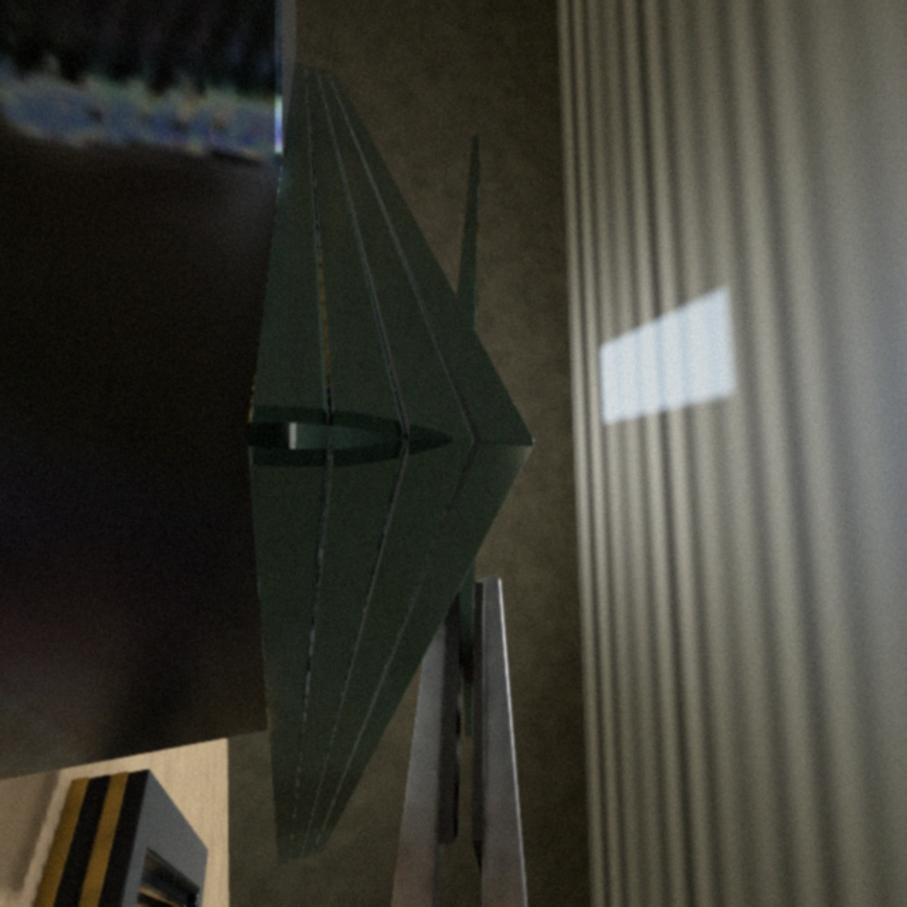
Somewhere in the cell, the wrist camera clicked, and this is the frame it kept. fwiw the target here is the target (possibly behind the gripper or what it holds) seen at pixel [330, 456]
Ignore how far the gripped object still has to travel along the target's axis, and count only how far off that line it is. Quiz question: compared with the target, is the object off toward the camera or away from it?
Away from it
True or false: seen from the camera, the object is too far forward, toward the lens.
False
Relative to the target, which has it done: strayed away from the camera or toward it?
away
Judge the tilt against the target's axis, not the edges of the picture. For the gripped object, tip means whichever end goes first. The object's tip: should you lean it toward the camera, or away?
toward
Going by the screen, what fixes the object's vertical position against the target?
Bring it lower
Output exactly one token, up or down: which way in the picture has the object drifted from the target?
up
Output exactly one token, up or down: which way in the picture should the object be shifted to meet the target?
down
